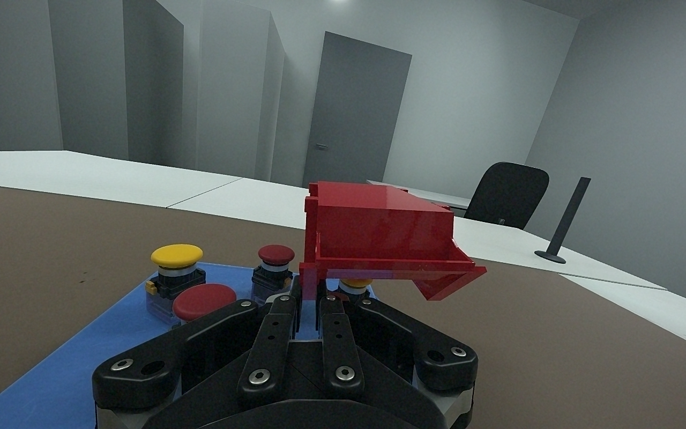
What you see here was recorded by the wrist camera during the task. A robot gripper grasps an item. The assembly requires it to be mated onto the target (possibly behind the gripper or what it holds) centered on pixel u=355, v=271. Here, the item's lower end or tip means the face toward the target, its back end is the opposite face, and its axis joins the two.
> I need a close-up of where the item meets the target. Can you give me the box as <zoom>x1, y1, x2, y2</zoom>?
<zoom>300, 140, 500, 340</zoom>
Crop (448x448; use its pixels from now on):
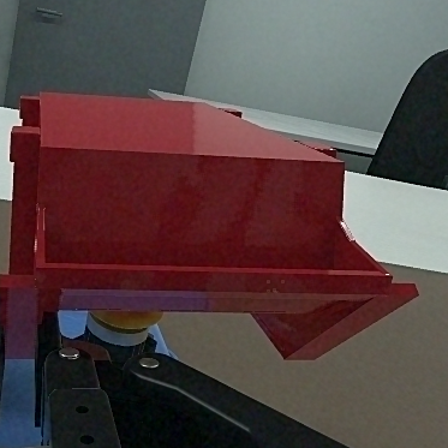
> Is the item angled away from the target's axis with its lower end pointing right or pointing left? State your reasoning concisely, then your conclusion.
Lower end at (130, 270)
50 mm back along its center line: (140, 169)
If it were straight, that would be at (153, 171)
The difference has a component of 13.2 px left
At about 2.22 px/mm, that's 13.2 / 2.22 = 5.9 mm
Its back end leans asin(5.9 / 50) = 7° that way, so its lower end points right
Answer: right
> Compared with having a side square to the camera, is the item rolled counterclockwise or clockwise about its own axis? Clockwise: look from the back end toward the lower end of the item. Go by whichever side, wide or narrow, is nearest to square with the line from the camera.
counterclockwise
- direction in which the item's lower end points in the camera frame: [-0.08, 0.97, 0.24]
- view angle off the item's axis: 65°
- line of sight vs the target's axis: 63°
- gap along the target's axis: 11.5 mm
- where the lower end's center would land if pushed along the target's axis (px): (125, 292)
